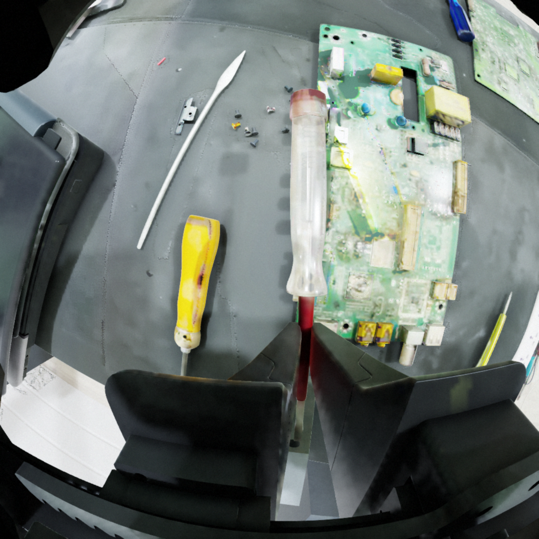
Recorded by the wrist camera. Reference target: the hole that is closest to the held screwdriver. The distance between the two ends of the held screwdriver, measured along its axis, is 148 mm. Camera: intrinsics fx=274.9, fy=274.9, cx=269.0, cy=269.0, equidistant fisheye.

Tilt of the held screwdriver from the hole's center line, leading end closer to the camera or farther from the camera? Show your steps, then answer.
If it were straight, the held screwdriver would be seen about 47° from end-on
It's seen about 52° from end-on
Its rear end leans 52 - 47 = 5° farther from the camera, so its leading end points closer to the camera
Answer: Closer
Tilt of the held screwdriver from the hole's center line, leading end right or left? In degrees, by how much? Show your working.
Leading end at (297, 440)
50 mm back along its center line: (305, 336)
If it were straight, that would be at (308, 339)
The difference has a component of 2.8 px left
At about 2.68 px/mm, that's 2.8 / 2.68 = 1.0 mm
Its rear end leans asin(1.0 / 50) = 1° that way, so its leading end points right
Answer: 1° right
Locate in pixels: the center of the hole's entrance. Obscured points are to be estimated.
(293, 443)
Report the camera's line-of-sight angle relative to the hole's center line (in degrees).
46
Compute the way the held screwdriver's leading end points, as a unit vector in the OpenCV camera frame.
[-0.03, 1.00, 0.05]
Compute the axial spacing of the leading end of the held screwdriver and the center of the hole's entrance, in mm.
1.8
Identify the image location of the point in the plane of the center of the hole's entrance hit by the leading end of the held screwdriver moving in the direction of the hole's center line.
(297, 443)
